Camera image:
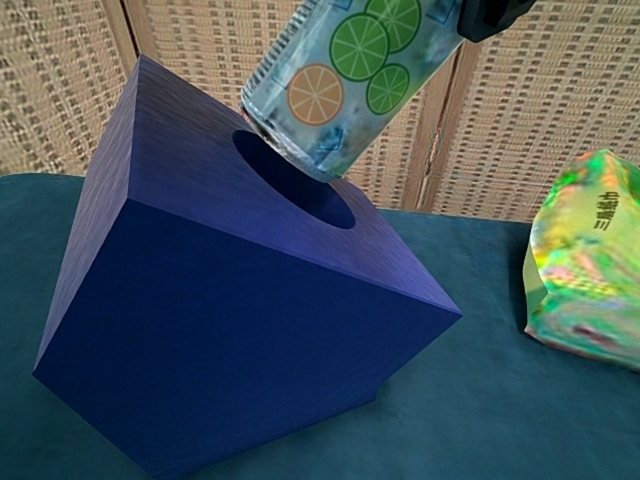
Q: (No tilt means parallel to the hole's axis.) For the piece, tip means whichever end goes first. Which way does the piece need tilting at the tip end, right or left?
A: Right
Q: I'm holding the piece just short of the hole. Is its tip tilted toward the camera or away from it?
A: Toward the camera.
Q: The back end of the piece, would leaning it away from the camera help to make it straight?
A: No
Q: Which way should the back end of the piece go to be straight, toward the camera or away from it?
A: Toward the camera, by 1.9°.
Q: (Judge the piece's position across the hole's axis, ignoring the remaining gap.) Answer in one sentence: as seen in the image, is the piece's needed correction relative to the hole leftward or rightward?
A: Its needed correction is rightward.
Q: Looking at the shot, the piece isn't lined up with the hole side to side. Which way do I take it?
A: Right
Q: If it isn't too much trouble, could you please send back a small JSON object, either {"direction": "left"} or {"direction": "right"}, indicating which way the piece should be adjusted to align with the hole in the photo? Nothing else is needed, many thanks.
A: {"direction": "right"}
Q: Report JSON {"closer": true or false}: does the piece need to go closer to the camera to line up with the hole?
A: {"closer": true}
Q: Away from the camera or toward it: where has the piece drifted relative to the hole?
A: Away from it
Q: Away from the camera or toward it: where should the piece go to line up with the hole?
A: Toward it
